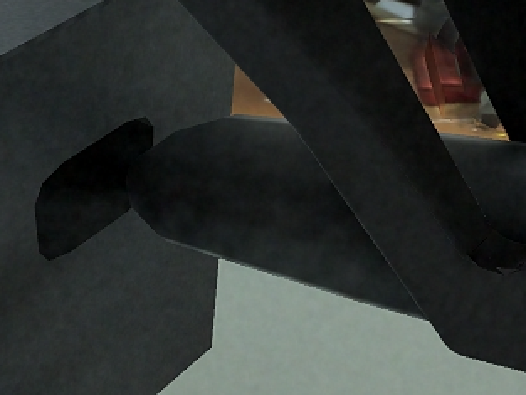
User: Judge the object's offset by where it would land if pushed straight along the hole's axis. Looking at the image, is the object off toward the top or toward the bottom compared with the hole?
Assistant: It's off toward the top of the image.
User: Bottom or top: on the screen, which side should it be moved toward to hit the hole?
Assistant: bottom
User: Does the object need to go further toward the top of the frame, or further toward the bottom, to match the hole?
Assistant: Further toward the bottom
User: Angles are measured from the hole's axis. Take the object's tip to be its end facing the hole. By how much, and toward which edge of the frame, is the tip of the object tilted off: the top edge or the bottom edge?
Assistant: 10° toward the bottom edge
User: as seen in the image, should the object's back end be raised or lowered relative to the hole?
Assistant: it should be lowered.
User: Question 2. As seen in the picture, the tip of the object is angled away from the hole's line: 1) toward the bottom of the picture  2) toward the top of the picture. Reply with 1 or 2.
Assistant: 1
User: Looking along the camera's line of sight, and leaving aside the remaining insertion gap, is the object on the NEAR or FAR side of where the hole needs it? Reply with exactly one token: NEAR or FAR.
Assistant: FAR
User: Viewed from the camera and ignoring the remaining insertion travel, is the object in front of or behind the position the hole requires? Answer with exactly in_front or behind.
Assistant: behind
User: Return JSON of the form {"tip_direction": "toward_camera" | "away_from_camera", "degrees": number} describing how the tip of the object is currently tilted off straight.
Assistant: {"tip_direction": "away_from_camera", "degrees": 9}
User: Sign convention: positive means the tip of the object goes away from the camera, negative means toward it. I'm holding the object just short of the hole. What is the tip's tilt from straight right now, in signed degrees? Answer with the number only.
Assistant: 9
